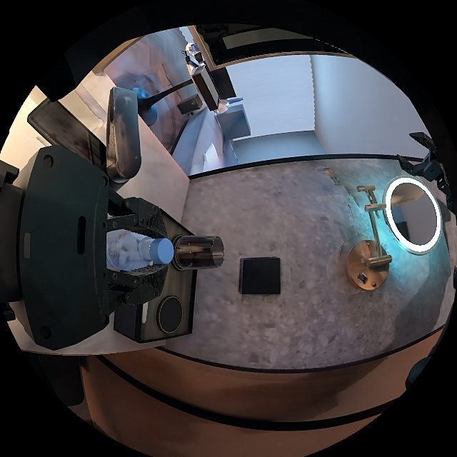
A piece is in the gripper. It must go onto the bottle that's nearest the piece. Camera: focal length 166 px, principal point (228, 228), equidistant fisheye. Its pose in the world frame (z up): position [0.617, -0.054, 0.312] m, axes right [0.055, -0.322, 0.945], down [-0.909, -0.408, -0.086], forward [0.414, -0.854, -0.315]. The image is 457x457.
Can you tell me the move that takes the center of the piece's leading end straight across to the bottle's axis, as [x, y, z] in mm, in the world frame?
[2.3, 0.9, 0.0]
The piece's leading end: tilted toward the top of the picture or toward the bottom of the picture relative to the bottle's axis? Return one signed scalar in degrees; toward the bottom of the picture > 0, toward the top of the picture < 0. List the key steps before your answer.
Leading end at (157, 251)
10 mm back along its center line: (164, 251)
If it were straight, that would be at (164, 251)
The difference has a component of 0.0 px toward the bottom of the picture
At about 0.85 px/mm, that's 0.0 / 0.85 = 0.0 mm
Its tail end leans asin(0.0 / 10) = 0° that way
So: 0
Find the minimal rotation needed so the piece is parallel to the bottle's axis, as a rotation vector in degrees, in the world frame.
[0, 0, 0]
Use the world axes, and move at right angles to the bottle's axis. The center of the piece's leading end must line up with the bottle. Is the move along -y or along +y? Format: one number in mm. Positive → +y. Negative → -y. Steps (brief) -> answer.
Move toward the bottom of the picture ≈ -2.5 mm, along [-0.95, -0.32, 0.00]
Move to the far side ≈ -0.1 mm, along [0.32, -0.95, 0.00]
y: -2.5 × -0.32 + -0.1 × -0.95 = 0.9 mm
So: 0.9
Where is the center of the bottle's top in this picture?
(154, 249)
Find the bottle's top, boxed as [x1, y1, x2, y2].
[146, 239, 160, 259]
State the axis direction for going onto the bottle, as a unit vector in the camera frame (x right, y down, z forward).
[-0.95, 0.09, 0.32]
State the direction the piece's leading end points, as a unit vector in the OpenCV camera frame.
[-0.95, 0.08, 0.31]
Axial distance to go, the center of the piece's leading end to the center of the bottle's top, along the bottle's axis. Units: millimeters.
6.6 mm
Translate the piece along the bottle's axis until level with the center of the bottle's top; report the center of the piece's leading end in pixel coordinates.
(154, 251)
